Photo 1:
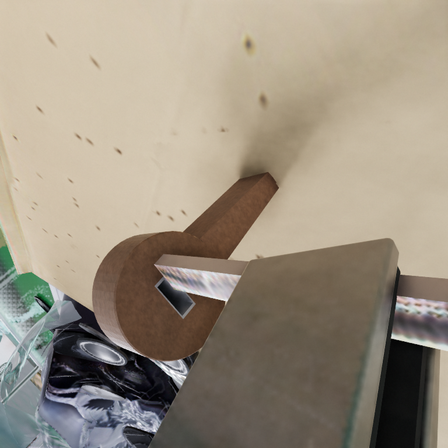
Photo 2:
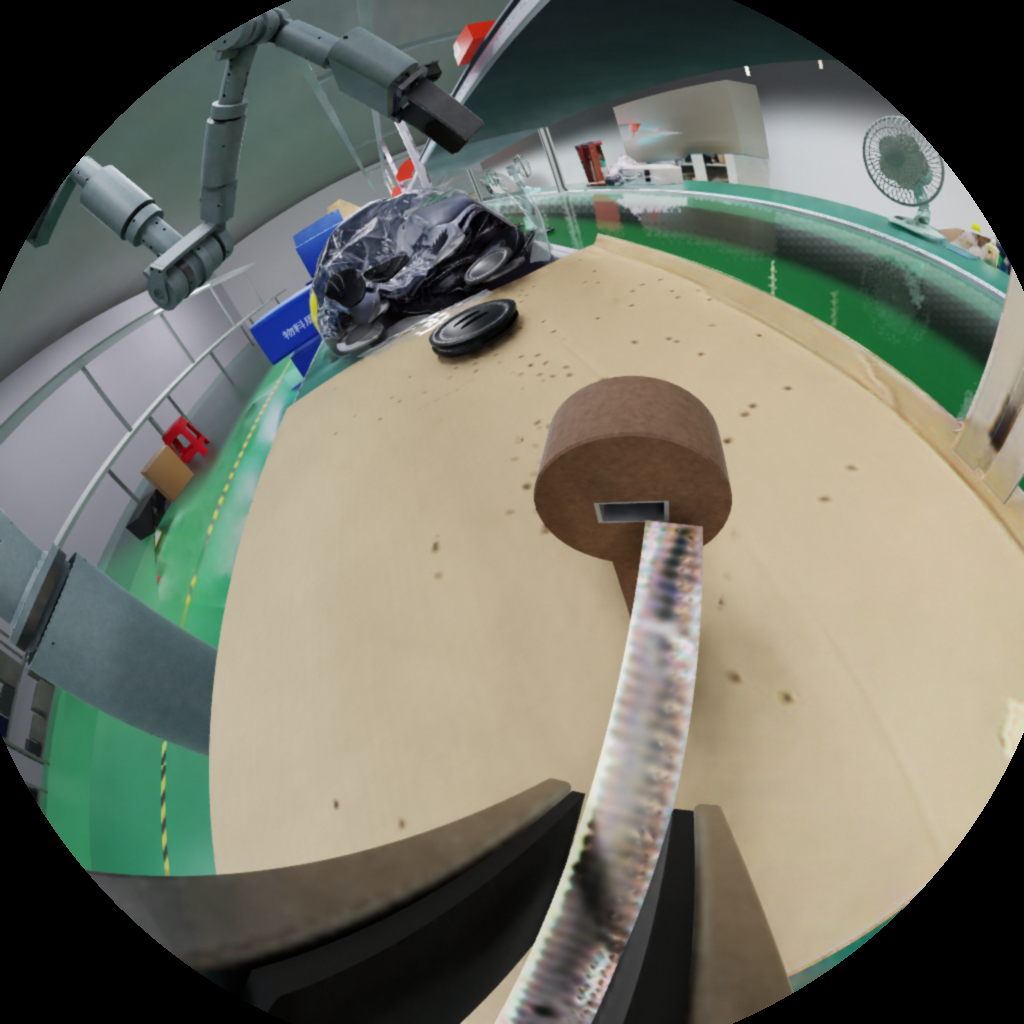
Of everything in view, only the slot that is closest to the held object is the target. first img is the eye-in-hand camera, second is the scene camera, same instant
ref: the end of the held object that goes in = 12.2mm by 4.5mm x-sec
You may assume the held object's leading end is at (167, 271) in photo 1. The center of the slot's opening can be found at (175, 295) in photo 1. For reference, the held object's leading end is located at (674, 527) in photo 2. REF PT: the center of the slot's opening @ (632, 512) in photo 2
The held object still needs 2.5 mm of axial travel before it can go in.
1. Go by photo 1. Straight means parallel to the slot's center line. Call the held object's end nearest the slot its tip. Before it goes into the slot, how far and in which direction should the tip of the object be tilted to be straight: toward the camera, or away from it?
3° away from the camera
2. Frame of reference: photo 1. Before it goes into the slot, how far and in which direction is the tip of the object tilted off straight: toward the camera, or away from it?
3° toward the camera
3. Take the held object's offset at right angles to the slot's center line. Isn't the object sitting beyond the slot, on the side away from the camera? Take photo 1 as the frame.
No
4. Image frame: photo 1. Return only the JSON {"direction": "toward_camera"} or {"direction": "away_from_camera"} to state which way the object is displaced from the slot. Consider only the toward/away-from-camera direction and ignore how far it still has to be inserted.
{"direction": "toward_camera"}
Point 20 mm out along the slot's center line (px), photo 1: (210, 299)
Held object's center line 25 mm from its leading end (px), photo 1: (215, 279)
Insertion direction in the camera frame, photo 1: [-0.60, 0.07, 0.80]
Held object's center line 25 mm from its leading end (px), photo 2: (662, 641)
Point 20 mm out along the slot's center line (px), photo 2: (626, 599)
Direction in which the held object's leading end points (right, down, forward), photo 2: [0.30, -0.77, 0.56]
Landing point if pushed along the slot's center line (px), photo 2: (674, 517)
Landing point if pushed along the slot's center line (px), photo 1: (163, 271)
